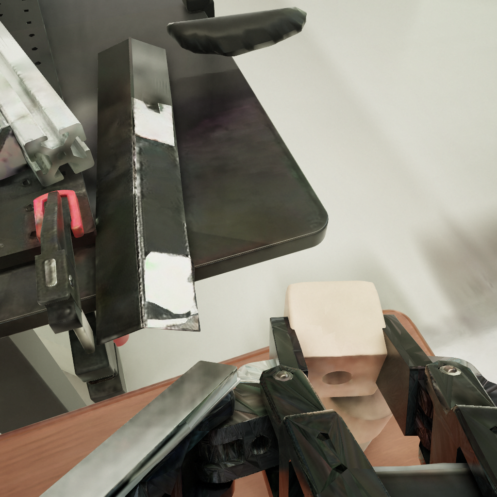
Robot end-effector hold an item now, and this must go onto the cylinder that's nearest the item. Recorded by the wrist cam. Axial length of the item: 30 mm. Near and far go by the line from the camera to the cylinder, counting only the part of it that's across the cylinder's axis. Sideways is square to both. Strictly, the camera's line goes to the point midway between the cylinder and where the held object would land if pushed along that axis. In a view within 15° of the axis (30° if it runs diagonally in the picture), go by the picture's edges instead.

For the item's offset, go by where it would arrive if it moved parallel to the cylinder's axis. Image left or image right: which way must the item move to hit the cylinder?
Image right
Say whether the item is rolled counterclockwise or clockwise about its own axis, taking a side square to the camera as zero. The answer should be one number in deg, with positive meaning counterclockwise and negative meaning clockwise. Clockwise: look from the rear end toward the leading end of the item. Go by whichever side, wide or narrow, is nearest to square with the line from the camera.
20
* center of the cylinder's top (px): (363, 379)
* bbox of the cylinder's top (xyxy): [322, 342, 405, 420]
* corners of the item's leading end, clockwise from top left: (282, 328), (360, 326), (374, 396), (288, 399)
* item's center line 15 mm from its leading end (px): (331, 340)
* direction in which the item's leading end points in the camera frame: [0.00, 0.64, 0.76]
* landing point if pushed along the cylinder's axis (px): (325, 363)
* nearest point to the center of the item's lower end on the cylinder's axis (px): (364, 376)
